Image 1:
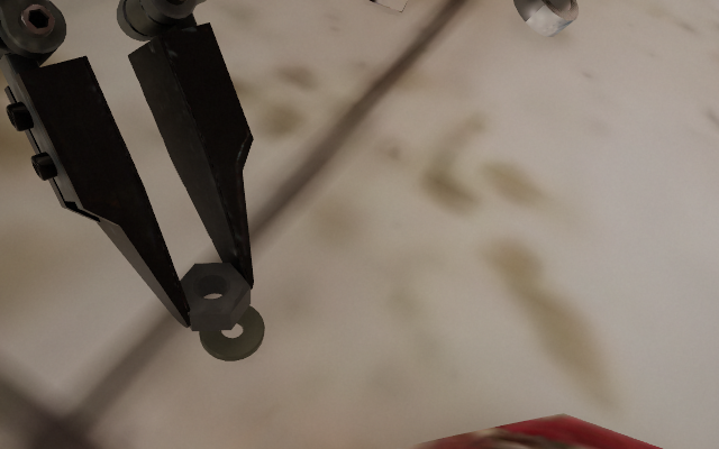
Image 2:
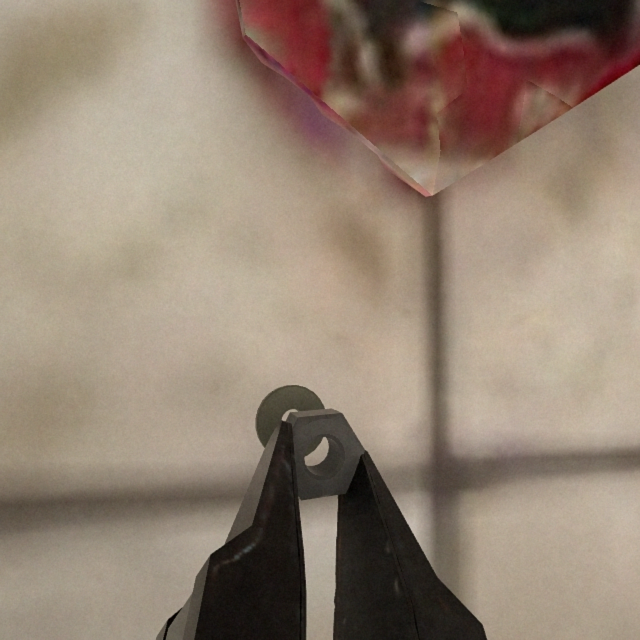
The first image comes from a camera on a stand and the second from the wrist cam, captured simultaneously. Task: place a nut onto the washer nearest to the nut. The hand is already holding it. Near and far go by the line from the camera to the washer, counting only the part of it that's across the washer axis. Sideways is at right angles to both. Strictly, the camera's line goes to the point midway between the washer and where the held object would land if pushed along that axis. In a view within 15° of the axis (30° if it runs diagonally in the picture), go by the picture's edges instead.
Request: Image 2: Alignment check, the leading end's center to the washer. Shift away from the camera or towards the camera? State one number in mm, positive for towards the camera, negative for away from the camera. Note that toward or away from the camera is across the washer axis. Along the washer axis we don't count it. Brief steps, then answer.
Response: Image 2: leading end at (311, 447), washer at (293, 422)
Image 1: leading end at (213, 306), washer at (232, 328)
Let g be the gap along the axis, d the offset away from image 2's camera, and s the offset downward in image 2
s ≈ 3.9 mm
In image 2 it looks 4.6 mm out along the axis: 0.31 g + 0.95 d - 0.06 s = 4.6
In image 1 it looks 5.1 mm out along the axis: 0.49 g - 0.54 d + 0.69 s = 5.1
Solving: g = 7.7 mm, d = 2.6 mm
=> 2.6

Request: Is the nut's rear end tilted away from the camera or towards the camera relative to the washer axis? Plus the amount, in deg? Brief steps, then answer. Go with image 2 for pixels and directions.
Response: Leading end at (311, 447)
10 mm back along its center line: (327, 459)
If it were straight, that would be at (330, 454)
The difference has a component of 1.3 px towards the camera
At about 5.17 px/mm, that's 1.3 / 5.17 = 0.3 mm
Its rear end leans asin(0.3 / 10) = 2° that way, so its leading end points away from the camera
=> Towards, 2°

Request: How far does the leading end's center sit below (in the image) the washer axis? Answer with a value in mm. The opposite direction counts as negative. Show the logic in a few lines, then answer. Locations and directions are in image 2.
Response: Leading end at (311, 447), washer at (293, 422)
Gap along the axis ≈ 7.9 mm
Pushed straight on, it lands at (299, 443)
Its miss has a component of 18.5 px down in the image
Scale that way ≈ 4.77 px/mm
Offset = 18.5 / 4.77 = 3.9 mm
=> 3.9

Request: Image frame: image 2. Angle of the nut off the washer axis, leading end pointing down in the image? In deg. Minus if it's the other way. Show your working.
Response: Leading end at (311, 447)
10 mm back along its center line: (327, 459)
If it were straight, that would be at (330, 454)
The difference has a component of 6.1 px down in the image
At about 5.82 px/mm, that's 6.1 / 5.82 = 1.0 mm
Its rear end leans asin(1.0 / 10) = 6° that way, so its leading end points up in the image
=> -6
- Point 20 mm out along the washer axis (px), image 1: (233, 283)
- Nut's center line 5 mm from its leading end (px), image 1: (212, 293)
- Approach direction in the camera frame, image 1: [-0.18, 0.63, 0.76]
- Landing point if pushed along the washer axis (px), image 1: (214, 323)
